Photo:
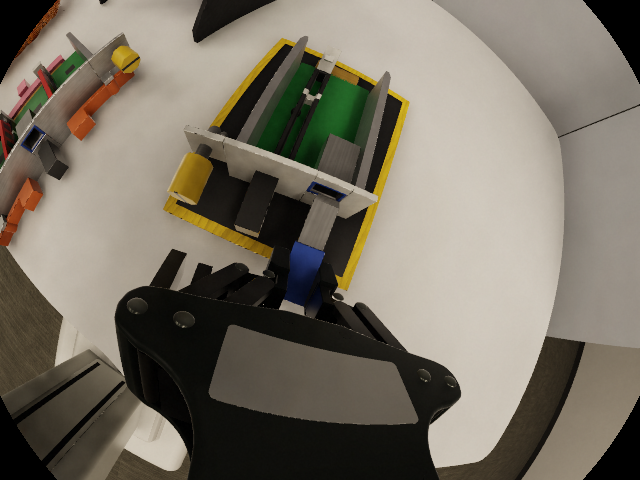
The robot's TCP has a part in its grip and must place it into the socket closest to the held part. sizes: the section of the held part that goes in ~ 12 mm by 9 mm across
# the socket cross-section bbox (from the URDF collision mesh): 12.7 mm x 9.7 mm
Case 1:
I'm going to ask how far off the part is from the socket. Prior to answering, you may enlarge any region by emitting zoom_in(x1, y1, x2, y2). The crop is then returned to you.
zoom_in(240, 160, 380, 300)
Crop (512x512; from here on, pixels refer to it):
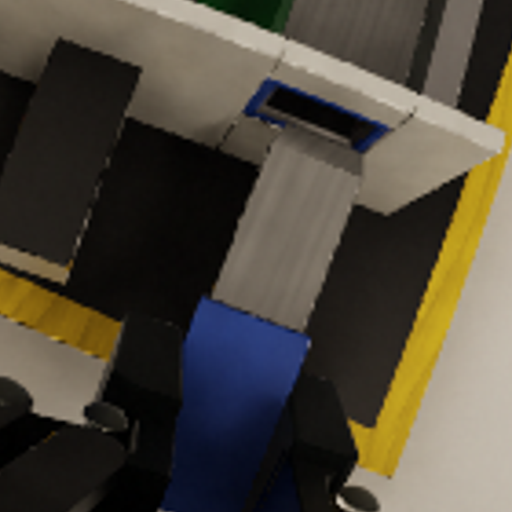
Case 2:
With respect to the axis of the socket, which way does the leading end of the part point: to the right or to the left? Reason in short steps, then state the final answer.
Leading end at (322,141)
30 mm back along its center line: (235,367)
If it were straight, that would be at (250,372)
The difference has a component of 16.7 px to the left
At about 8.31 px/mm, that's 16.7 / 8.31 = 2.0 mm
Its tail end leans asin(2.0 / 30) = 4° that way, so its leading end points to the right
Answer: right
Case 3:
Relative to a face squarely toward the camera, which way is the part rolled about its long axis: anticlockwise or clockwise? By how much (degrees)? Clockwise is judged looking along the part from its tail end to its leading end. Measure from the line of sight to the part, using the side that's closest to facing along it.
3° clockwise
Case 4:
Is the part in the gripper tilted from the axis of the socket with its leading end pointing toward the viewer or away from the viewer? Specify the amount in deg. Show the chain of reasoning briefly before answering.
If it were straight, the part would be seen about 69° from end-on
It's seen about 81° from end-on
Its tail end leans 81 - 69 = 12° away from the viewer, so its leading end points toward the viewer
Answer: 12° toward
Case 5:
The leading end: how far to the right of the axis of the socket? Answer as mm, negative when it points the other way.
+1.8
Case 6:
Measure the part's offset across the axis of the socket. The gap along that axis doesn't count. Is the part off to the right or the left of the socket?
It's off to the right.
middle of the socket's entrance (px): (314,120)
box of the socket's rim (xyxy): [256, 87, 376, 150]
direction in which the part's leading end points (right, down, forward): [0.36, -0.93, -0.01]
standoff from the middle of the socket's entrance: 3.7 mm
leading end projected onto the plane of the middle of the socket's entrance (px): (330,116)
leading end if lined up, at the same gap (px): (306,145)
